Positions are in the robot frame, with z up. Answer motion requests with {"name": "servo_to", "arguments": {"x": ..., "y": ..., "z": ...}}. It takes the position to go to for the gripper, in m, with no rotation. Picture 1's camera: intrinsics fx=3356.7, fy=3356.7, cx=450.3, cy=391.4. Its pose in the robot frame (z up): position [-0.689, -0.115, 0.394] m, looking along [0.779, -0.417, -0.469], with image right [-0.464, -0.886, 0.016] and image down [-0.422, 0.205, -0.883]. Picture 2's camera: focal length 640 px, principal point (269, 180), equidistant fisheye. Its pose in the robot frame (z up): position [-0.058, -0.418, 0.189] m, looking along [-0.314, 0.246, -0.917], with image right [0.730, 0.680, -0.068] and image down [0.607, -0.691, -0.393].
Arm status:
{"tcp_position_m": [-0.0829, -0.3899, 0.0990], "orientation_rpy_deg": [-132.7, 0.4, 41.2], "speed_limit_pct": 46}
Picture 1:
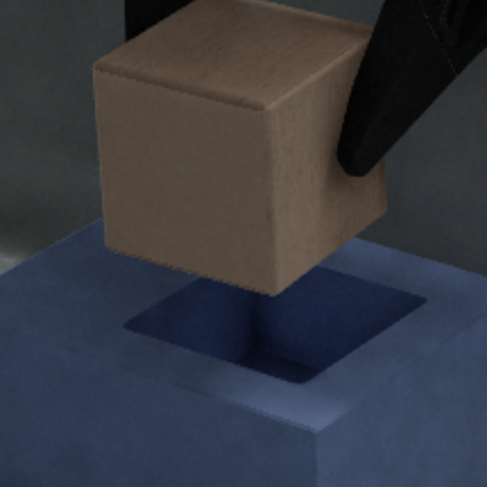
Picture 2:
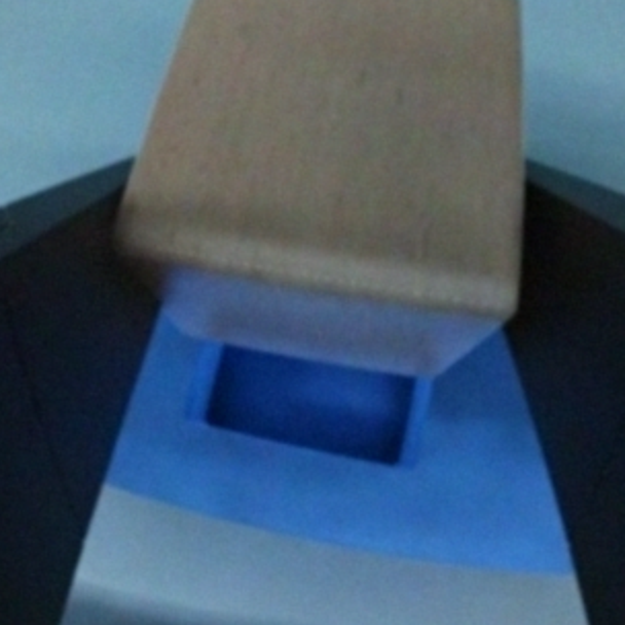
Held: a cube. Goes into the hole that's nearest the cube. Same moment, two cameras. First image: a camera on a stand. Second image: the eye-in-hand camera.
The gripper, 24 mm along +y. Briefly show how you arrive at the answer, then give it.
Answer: Now at [-0.0829, -0.3899, 0.0990]
Move by [0.0000, 0.0240, 0.0000]
x: -0.0829 + 0.0000 = -0.0829
y: -0.3899 + 0.0240 = -0.3659
z: 0.0990 + 0.0000 = 0.0990
Answer: {"name": "servo_to", "arguments": {"x": -0.0829, "y": -0.3659, "z": 0.0990}}
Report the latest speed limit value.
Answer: 46%
